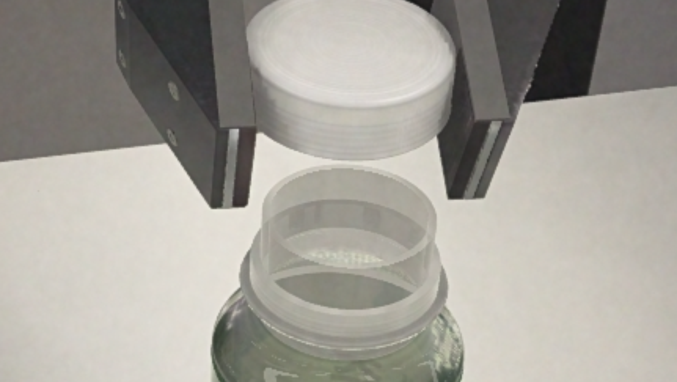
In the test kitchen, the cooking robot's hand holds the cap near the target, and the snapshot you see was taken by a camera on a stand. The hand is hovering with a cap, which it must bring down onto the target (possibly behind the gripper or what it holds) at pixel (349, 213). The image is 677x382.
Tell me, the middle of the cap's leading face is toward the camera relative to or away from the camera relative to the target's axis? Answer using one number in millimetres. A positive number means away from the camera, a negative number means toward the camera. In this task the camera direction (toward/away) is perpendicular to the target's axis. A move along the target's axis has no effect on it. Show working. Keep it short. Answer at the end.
Lower end at [345, 96], target at [349, 213]
Gap along the axis ≈ 28.5 mm
Pushed straight on, it lands at [335, 220]
Its miss has a component of 8.0 px toward the camera
Scale that way ≈ 2.99 px/mm
Offset = 8.0 / 2.99 = 2.7 mm
So: -2.7
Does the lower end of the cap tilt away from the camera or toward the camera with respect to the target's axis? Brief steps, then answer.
If it were straight, the cap would be seen about 59° from end-on
It's seen about 55° from end-on
Its top leans 59 - 55 = 4° toward the camera, so its lower end points away from the camera
So: away
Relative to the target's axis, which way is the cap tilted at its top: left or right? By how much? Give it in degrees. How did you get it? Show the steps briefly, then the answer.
Lower end at [345, 96]
10 mm back along its center line: [349, 50]
If it were straight, that would be at [348, 49]
The difference has a component of 0.4 px right
At about 5.55 px/mm, that's 0.4 / 5.55 = 0.1 mm
Its top leans asin(0.1 / 10) = 1° that way, so its lower end points left
So: right, 1°
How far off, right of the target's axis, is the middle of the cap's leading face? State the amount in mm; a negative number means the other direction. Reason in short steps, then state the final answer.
Lower end at [345, 96], target at [349, 213]
Gap along the axis ≈ 28.5 mm
Pushed straight on, it lands at [335, 220]
Its miss has a component of 13.9 px left
Scale that way ≈ 5.07 px/mm
Offset = 13.9 / 5.07 = 2.7 mm
So: -2.7
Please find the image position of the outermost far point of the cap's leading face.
[350, 38]
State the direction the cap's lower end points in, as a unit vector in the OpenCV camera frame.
[-0.05, 0.74, 0.67]
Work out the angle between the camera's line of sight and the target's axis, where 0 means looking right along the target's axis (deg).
54°
